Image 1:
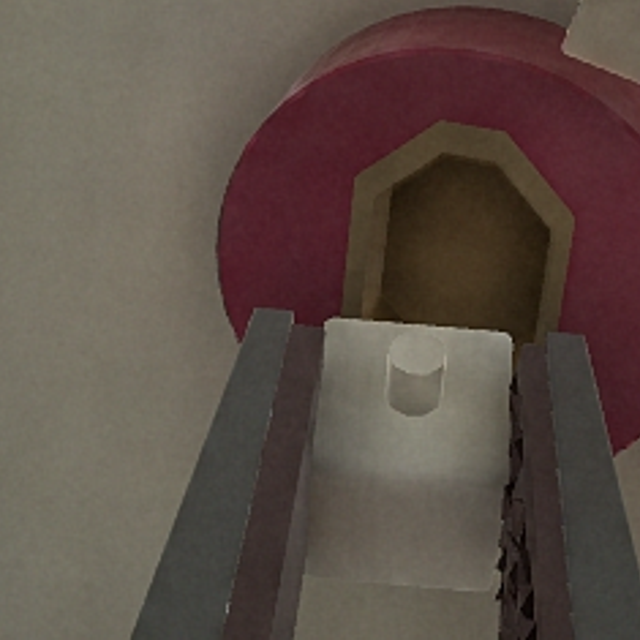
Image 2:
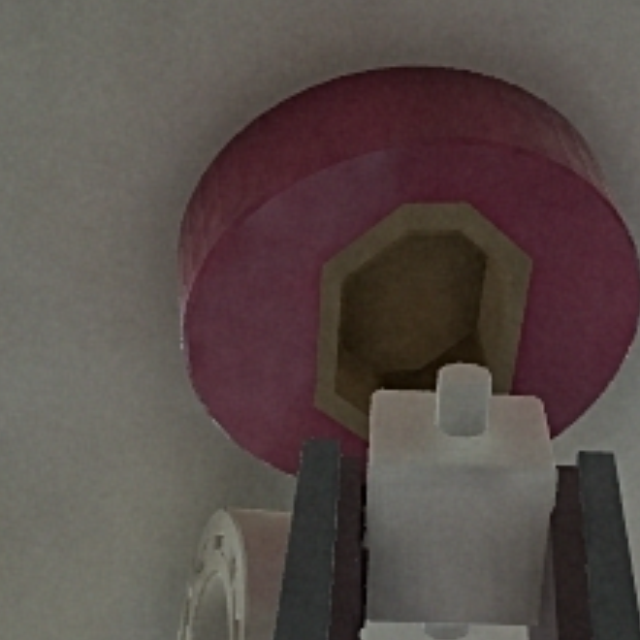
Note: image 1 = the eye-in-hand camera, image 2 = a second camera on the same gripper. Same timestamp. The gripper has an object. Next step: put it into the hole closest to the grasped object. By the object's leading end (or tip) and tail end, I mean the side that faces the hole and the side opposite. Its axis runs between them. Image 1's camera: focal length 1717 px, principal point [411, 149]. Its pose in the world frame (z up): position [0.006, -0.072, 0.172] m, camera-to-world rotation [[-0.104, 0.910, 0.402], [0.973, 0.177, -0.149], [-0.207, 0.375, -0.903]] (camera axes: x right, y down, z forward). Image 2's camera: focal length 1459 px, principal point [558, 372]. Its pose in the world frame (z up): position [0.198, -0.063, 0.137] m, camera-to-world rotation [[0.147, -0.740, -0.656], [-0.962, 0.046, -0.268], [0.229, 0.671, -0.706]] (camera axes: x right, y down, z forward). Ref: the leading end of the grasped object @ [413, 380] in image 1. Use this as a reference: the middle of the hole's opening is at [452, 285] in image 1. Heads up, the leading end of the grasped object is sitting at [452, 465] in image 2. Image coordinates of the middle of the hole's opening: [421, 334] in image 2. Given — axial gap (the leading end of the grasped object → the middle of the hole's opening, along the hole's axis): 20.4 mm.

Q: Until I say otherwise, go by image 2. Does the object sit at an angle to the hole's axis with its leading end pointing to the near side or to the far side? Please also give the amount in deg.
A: 21° to the far side
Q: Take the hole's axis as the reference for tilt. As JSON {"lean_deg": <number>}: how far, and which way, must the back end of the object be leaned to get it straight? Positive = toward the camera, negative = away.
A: {"lean_deg": -21}
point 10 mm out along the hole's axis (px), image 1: [434, 330]
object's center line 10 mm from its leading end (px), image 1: [406, 466]
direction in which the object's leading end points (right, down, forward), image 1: [0.06, -0.67, 0.74]
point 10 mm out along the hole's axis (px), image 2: [436, 395]
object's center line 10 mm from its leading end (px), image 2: [455, 512]
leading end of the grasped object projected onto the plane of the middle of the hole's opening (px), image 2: [420, 335]
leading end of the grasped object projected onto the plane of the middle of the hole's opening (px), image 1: [453, 284]
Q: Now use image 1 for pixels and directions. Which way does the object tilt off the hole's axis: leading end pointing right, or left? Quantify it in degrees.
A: 14° left
